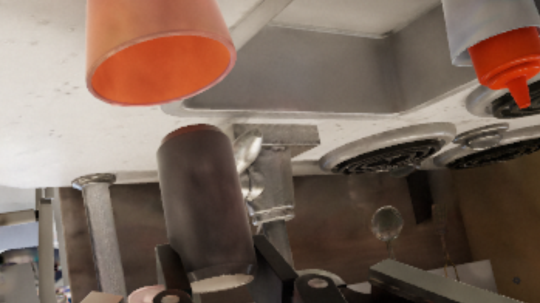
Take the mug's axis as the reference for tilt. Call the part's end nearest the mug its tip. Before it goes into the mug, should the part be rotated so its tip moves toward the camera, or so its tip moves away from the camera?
It should be rotated so its tip moves toward the camera.
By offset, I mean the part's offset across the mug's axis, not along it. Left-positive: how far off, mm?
-6.8 mm
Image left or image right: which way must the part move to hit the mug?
Image left
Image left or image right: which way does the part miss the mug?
Image right
